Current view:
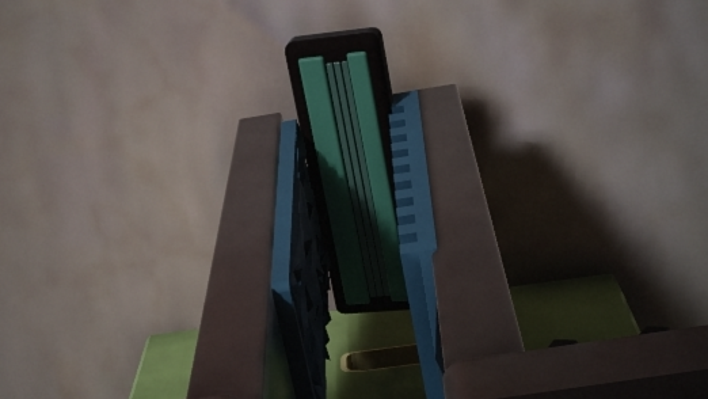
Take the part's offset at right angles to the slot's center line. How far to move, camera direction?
1.8 mm toward the camera.

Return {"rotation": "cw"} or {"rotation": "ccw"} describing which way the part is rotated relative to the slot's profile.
{"rotation": "cw"}

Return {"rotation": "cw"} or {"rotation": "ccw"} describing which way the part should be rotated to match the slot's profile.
{"rotation": "ccw"}

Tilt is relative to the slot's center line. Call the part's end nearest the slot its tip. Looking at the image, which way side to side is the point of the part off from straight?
Right

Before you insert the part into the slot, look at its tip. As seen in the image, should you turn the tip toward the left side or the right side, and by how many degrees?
The left side, 2 degrees

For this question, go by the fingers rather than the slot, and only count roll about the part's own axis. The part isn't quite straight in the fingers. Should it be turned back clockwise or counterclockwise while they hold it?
It should be turned back counterclockwise, 10 degrees.

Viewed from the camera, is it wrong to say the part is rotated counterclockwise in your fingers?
Yes

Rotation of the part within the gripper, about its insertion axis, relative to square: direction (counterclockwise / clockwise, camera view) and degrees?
clockwise, 10°

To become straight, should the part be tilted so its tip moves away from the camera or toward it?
It should be tilted so its tip moves toward the camera.
